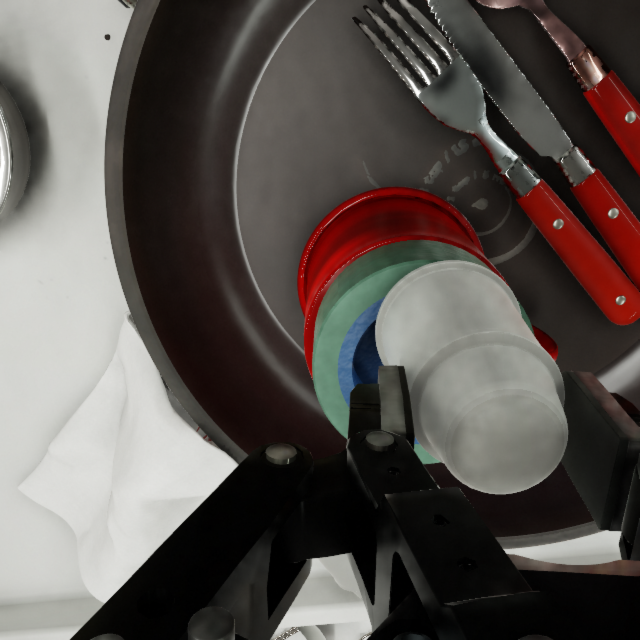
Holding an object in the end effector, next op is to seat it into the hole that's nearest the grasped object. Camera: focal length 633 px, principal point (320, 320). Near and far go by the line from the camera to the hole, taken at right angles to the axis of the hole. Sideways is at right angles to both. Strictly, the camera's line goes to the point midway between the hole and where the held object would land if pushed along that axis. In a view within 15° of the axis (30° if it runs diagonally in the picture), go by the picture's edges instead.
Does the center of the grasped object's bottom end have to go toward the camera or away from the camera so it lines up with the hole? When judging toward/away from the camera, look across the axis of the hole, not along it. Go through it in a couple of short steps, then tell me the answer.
Leading end at (447, 329), hole at (424, 368)
Gap along the axis ≈ 1.1 mm
Pushed straight in, it lands at (446, 328)
Its miss has a component of 29.7 px toward the camera
Scale that way ≈ 2.8 px/mm
Offset = 29.7 / 2.8 = 10.6 mm
=> Away
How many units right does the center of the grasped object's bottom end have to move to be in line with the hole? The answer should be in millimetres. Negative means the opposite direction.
-11.6
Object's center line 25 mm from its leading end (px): (463, 361)
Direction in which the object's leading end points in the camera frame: [0.00, -0.35, 0.94]
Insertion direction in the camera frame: [0.02, -0.35, 0.94]
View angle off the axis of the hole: 26°
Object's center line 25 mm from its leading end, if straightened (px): (462, 361)
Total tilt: 1°
